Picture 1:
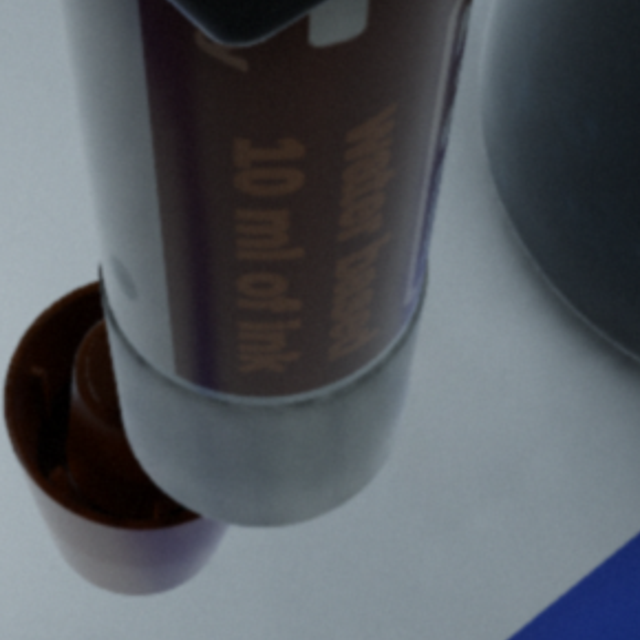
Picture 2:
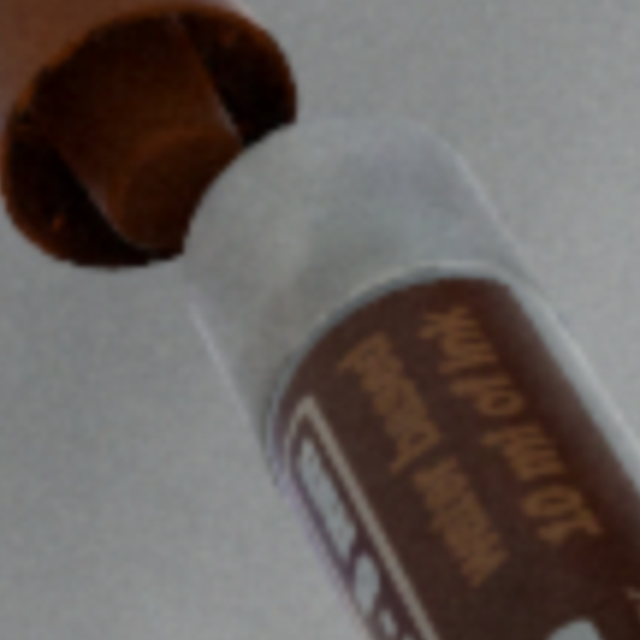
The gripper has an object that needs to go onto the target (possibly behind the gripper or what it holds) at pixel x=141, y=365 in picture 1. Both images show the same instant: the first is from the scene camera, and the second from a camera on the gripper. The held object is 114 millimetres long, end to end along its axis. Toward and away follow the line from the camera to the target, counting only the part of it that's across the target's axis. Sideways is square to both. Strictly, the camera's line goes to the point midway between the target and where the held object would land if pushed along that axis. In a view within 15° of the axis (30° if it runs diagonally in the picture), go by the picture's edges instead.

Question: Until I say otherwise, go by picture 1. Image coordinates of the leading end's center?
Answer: (262,399)

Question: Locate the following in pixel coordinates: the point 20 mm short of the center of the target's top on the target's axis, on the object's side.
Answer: (145,211)

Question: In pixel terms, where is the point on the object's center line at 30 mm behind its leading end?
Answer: (263,97)

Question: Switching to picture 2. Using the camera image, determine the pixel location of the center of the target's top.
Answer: (183,195)

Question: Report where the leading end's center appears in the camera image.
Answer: (329,241)

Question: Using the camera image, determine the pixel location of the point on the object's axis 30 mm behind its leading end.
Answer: (511,563)

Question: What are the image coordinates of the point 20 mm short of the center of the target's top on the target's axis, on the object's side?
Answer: (315,412)

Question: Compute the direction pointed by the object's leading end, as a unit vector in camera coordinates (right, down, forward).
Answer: [-0.29, -0.45, 0.85]

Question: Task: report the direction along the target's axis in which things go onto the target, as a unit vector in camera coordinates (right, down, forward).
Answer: [-0.36, -0.50, 0.79]

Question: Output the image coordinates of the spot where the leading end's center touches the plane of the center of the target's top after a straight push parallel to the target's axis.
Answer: (309,210)

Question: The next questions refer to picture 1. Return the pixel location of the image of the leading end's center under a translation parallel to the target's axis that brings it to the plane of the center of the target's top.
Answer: (258,418)

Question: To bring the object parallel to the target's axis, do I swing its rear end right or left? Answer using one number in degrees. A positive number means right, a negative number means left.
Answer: 5

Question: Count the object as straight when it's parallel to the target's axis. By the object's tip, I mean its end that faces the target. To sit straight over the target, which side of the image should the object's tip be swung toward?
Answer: Left

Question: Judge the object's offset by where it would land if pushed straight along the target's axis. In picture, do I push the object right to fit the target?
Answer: No

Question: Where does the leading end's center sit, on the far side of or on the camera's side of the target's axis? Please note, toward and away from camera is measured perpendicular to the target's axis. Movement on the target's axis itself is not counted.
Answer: camera's side

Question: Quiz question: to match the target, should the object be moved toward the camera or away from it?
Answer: Away from it

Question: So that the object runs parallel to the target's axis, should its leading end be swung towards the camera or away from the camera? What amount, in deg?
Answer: away, 4°

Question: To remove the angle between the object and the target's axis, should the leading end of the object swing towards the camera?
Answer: no

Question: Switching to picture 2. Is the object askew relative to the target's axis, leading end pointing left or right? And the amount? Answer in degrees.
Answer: right, 2°

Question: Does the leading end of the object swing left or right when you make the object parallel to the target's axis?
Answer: left

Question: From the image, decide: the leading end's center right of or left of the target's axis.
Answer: right
